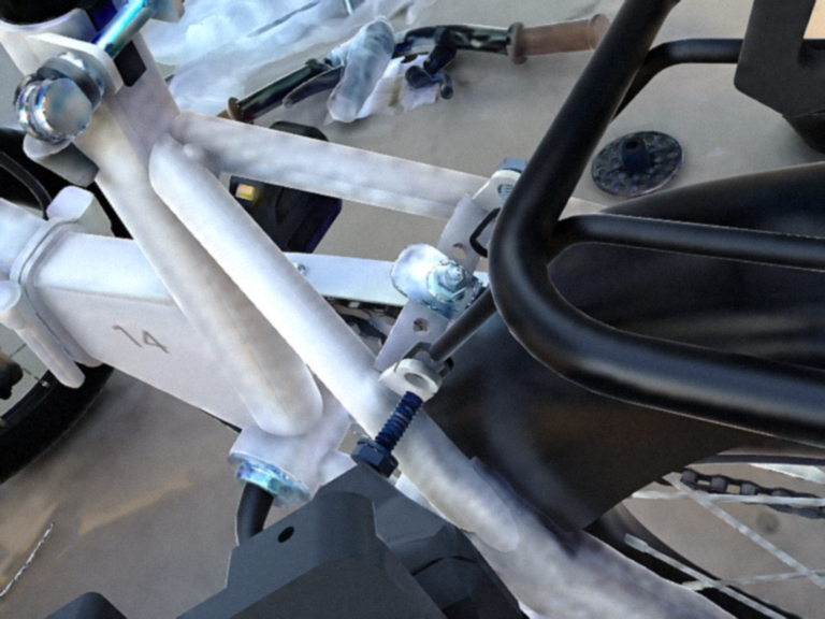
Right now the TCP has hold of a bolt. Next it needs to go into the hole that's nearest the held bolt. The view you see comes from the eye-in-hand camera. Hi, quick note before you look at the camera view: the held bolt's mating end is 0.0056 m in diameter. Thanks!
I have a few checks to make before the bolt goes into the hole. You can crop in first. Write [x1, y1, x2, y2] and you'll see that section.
[340, 340, 490, 490]
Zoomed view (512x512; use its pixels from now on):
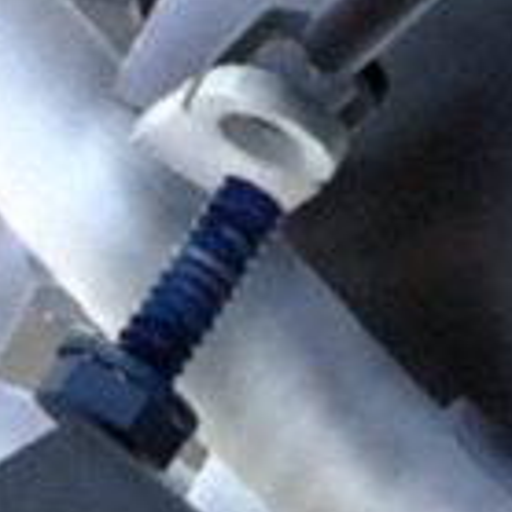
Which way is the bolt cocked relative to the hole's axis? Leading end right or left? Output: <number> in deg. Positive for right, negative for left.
7
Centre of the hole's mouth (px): x=261, y=140
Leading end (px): x=254, y=197
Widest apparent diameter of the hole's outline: 94 px
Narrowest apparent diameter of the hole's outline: 39 px
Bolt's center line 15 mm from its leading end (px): x=146, y=359
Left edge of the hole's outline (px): x=218, y=119
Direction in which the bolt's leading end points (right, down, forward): [0.53, -0.75, 0.40]
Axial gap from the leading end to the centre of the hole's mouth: 3.7 mm
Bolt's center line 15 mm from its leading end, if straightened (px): x=169, y=367
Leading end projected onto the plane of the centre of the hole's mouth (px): x=274, y=157
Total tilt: 8°
